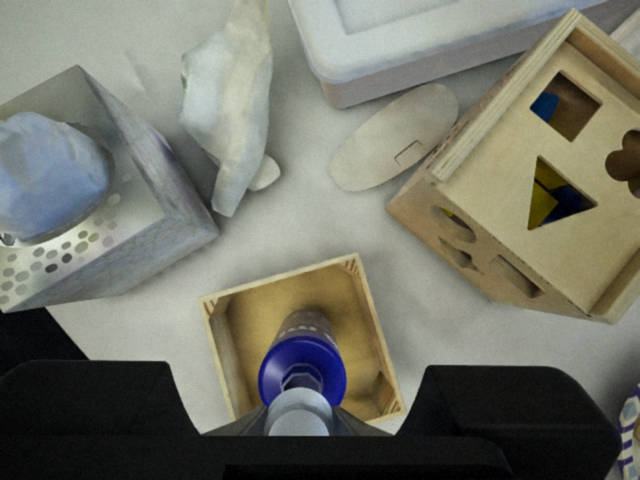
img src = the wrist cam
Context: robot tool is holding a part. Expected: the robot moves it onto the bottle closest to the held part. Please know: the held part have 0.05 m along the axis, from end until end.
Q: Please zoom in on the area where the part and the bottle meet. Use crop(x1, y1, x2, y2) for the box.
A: crop(220, 320, 380, 480)
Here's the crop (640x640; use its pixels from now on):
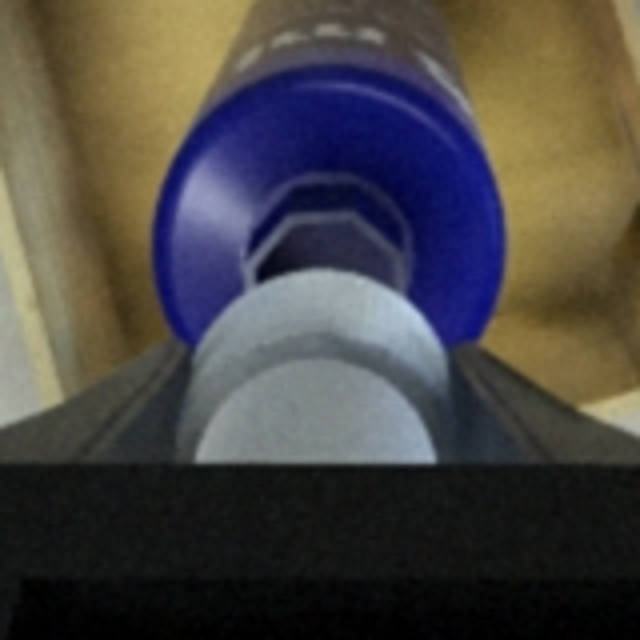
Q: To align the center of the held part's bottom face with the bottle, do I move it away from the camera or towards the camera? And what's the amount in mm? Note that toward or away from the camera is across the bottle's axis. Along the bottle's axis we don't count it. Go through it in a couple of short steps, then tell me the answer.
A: Leading end at (319, 409), bottle at (325, 294)
Gap along the axis ≈ 40.8 mm
Pushed straight on, it lands at (328, 277)
Its miss has a component of 17.0 px towards the camera
Scale that way ≈ 7.99 px/mm
Offset = 17.0 / 7.99 = 2.1 mm
Answer: 2.1 mm away
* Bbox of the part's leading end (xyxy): [181, 269, 455, 552]
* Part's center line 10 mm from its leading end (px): (317, 452)
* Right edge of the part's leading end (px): (456, 417)
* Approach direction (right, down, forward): [-0.03, 0.07, 1.00]
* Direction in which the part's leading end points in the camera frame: [-0.03, 0.08, 1.00]
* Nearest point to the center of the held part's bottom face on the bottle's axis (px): (316, 431)
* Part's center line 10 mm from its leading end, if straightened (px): (316, 454)
